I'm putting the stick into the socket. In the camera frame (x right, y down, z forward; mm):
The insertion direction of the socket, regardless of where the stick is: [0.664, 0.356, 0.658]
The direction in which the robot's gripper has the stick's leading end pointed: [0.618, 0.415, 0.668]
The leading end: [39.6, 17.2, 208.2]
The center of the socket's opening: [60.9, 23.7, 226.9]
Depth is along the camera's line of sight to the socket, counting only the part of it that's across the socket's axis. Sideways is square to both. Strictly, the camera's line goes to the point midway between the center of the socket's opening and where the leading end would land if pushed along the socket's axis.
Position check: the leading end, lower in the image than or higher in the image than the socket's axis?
lower

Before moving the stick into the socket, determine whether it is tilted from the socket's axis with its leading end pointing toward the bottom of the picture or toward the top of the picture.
down

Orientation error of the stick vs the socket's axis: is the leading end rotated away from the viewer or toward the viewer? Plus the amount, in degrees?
1° away
